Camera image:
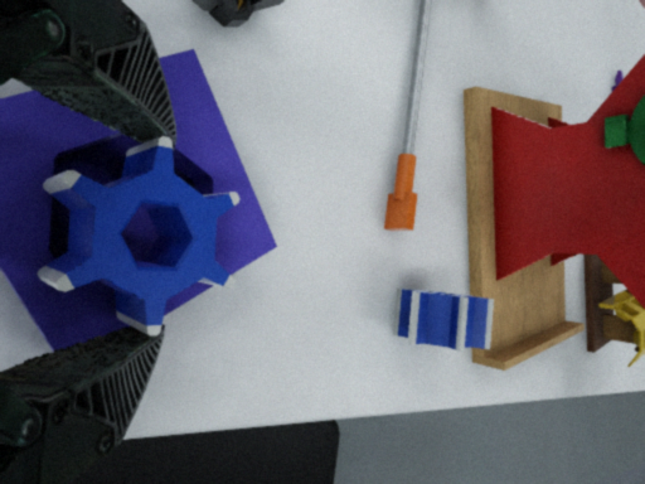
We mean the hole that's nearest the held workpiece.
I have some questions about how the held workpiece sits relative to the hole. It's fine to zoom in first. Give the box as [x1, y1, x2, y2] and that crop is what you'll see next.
[0, 10, 370, 380]
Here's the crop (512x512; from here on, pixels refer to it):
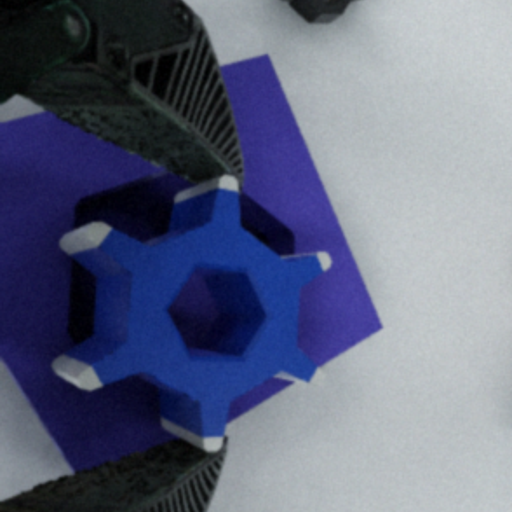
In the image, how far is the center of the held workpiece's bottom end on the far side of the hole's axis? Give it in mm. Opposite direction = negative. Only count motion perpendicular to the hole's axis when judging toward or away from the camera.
-6.3
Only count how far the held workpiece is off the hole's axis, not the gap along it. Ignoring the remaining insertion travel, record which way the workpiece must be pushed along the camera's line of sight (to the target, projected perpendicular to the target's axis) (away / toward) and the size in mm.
Away, 6.3 mm
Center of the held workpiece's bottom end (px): [176, 310]
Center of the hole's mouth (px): [193, 280]
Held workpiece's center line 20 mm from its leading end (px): [199, 312]
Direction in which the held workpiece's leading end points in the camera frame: [-0.65, -0.03, 0.76]
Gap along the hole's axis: 2.3 mm
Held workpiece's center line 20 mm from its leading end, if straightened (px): [197, 311]
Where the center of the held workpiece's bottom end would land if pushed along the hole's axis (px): [174, 310]
